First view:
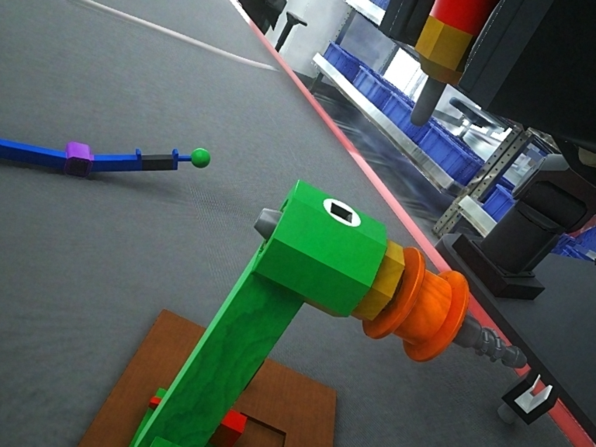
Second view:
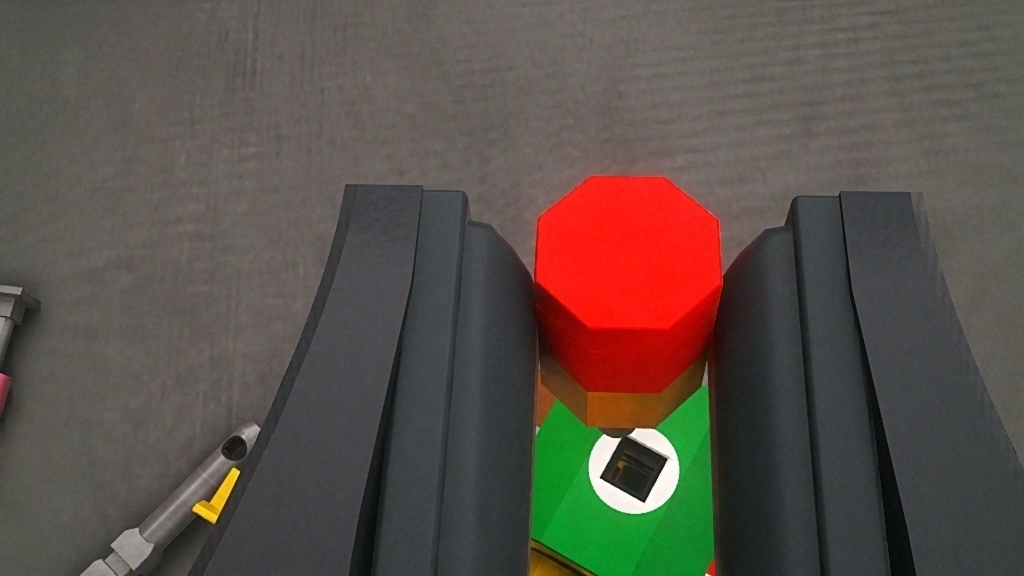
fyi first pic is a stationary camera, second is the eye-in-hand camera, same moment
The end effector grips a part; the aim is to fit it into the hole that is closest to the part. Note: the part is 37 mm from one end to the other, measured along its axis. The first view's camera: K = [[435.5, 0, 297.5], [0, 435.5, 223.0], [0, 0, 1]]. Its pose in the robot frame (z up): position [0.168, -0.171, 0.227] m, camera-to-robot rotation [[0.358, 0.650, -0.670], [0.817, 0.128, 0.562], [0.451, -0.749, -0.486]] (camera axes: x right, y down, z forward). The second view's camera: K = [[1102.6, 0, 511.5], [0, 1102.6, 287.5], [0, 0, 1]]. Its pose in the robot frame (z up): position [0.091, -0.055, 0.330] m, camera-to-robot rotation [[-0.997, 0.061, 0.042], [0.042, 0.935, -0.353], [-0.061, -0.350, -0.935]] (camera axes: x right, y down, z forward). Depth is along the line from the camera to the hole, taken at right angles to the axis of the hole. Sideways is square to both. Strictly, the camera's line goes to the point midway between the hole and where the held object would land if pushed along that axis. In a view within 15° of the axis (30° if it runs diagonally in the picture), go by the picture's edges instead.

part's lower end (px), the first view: (416, 124)
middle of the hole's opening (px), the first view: (341, 212)
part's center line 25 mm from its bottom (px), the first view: (463, 27)
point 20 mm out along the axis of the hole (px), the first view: (377, 158)
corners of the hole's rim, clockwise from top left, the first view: (333, 202), (351, 212), (351, 222), (331, 212)
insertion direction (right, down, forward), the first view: [-0.45, 0.75, 0.49]
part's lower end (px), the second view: (616, 424)
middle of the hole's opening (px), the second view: (634, 468)
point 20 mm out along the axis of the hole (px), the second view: (640, 436)
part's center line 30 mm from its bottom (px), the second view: (625, 290)
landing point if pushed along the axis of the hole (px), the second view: (609, 479)
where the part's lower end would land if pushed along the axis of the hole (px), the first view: (350, 220)
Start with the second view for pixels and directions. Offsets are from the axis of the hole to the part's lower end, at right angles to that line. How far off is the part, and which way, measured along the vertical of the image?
1.7 mm toward the bottom
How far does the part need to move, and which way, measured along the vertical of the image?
1.7 mm toward the top
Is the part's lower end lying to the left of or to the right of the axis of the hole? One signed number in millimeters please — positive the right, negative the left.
-3.5
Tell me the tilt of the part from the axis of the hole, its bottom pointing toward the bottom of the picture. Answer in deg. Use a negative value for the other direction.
+10.7
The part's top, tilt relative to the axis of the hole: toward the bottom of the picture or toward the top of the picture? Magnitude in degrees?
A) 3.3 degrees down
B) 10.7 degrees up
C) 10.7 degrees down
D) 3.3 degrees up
B
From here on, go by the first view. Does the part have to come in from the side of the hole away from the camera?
No
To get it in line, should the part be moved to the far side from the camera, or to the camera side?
To the far side from the camera, 1.4 mm.
